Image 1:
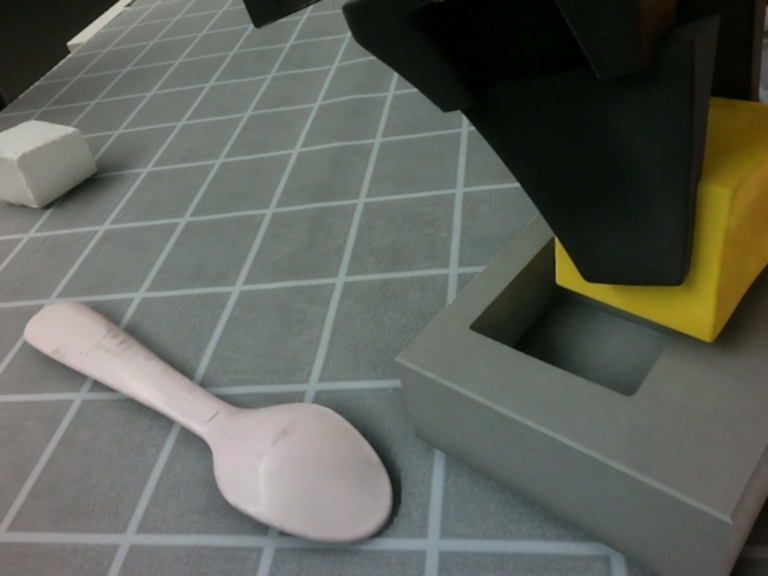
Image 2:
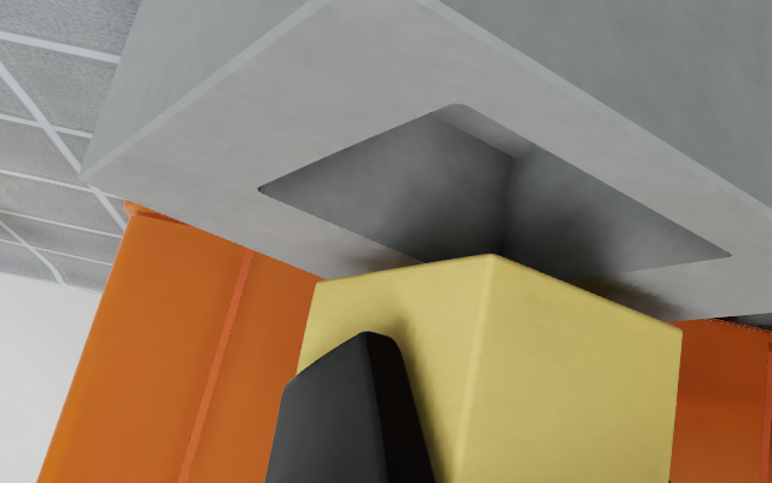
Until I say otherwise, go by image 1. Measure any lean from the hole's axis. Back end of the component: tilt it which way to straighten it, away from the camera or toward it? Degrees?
Toward the camera, 3°
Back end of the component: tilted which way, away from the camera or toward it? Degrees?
Away from the camera, 3°
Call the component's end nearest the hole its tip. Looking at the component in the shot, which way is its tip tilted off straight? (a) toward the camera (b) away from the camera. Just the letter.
a
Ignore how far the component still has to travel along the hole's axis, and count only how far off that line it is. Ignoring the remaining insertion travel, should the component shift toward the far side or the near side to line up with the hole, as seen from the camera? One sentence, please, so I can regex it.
It should shift toward the near side.
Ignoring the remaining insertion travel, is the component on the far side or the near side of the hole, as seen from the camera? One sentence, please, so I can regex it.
It is on the far side.
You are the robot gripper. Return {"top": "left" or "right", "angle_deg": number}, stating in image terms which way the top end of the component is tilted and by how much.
{"top": "right", "angle_deg": 2}
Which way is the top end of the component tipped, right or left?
It's tipped right.
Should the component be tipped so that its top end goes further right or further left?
left
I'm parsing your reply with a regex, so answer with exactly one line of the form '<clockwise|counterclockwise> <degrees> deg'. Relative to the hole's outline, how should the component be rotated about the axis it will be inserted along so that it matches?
counterclockwise 3 deg
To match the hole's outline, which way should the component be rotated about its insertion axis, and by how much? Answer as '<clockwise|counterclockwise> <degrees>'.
counterclockwise 3
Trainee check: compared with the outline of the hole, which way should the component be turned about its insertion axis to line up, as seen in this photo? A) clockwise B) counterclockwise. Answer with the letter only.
B
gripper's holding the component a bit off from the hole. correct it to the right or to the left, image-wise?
to the left
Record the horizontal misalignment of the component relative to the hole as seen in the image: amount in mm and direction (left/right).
16.4 mm right
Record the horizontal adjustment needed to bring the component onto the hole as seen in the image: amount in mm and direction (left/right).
16.4 mm left
